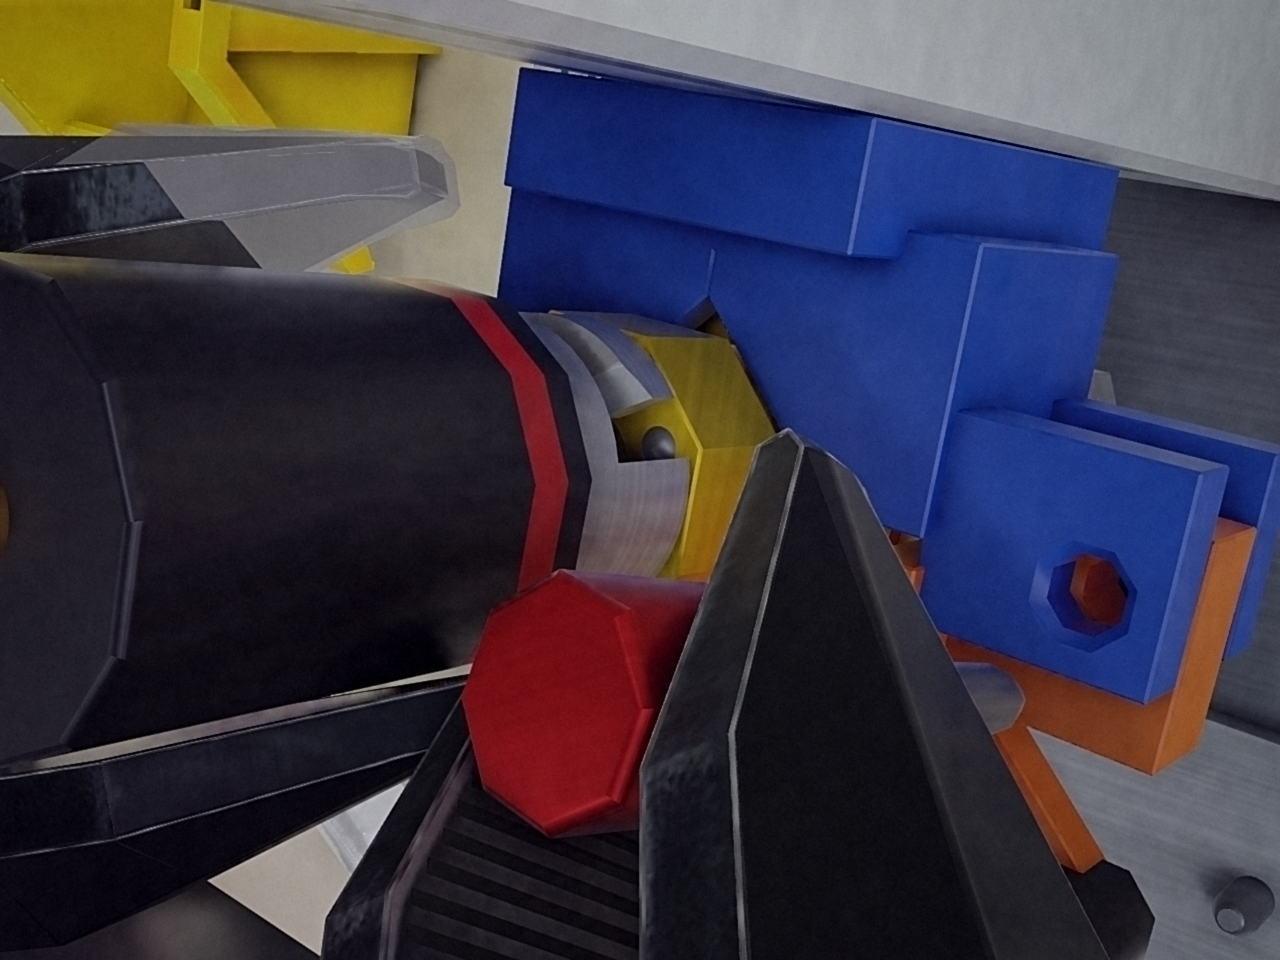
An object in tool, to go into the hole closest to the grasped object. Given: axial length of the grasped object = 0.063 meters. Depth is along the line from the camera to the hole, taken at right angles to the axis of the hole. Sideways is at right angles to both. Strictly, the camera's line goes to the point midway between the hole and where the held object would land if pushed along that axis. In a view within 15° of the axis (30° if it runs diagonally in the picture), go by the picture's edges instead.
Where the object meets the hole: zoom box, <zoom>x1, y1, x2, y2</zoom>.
<zoom>860, 470, 1270, 880</zoom>
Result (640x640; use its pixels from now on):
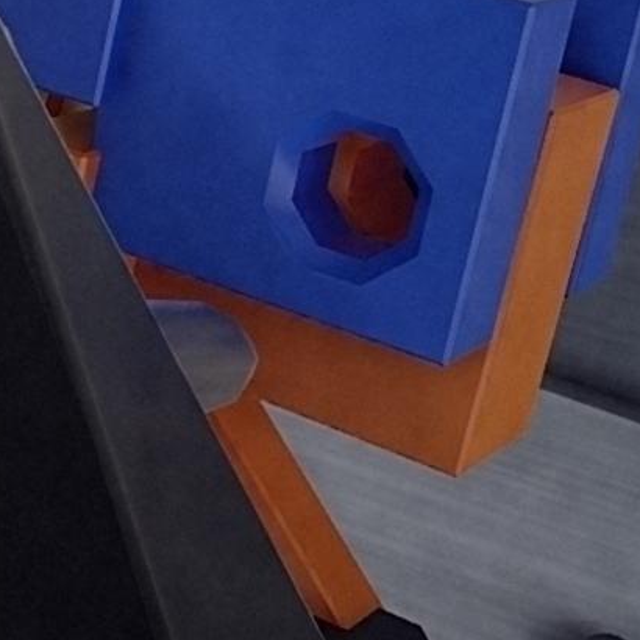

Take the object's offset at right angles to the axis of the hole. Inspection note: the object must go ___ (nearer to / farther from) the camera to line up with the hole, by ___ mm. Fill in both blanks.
Nearer to, 7.7 mm

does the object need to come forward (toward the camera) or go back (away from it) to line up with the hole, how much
forward, 7.7 mm

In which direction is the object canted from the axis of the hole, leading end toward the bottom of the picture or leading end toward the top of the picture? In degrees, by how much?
10 degrees down

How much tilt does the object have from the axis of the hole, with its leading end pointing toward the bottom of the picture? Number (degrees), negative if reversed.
10
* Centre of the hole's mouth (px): (346, 197)
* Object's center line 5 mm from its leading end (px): (198, 358)
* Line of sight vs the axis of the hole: 24 degrees
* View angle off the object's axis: 26 degrees
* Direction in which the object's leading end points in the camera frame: [0.63, 0.11, 0.77]
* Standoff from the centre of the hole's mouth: 6.1 mm
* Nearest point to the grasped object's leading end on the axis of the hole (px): (305, 212)
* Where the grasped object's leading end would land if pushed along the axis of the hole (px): (280, 338)
